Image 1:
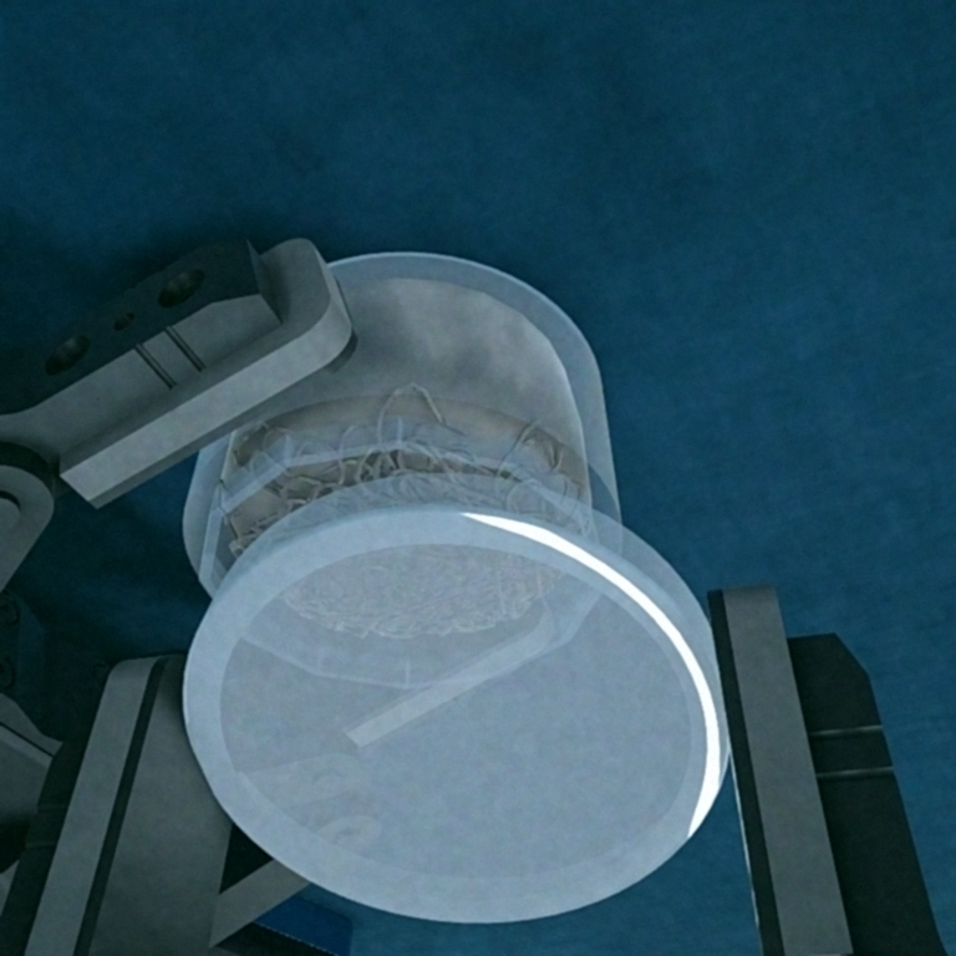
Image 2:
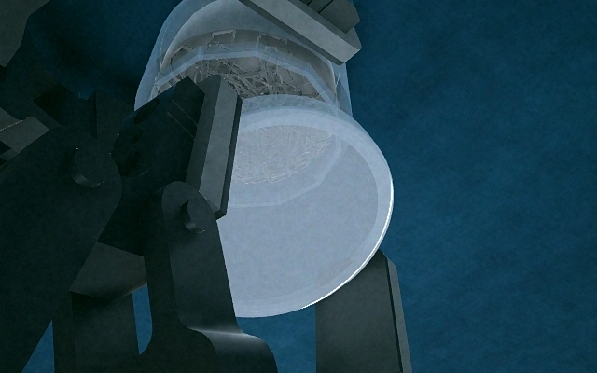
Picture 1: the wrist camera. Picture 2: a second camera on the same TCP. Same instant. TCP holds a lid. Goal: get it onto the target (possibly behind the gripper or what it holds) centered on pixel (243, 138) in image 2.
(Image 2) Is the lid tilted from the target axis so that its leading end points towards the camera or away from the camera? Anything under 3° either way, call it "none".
Away

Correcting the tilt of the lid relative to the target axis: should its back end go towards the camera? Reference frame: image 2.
No

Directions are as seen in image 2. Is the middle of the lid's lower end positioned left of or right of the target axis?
Right

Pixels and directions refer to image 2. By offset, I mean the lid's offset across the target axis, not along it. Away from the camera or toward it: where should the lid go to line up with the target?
Toward it
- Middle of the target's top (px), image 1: (403, 582)
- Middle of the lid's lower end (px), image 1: (458, 700)
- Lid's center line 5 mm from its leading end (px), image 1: (453, 730)
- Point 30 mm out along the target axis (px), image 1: (391, 796)
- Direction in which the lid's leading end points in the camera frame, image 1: [0.08, -0.49, 0.87]
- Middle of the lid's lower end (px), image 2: (269, 208)
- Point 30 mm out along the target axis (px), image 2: (233, 221)
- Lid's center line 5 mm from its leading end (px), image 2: (274, 219)
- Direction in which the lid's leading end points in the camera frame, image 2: [-0.26, -0.52, 0.81]
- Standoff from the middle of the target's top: 20.8 mm
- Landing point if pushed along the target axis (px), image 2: (272, 153)
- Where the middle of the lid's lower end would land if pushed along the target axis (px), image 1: (459, 557)

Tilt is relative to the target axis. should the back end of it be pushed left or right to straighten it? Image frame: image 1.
right

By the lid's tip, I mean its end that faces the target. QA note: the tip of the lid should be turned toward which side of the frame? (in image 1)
Left
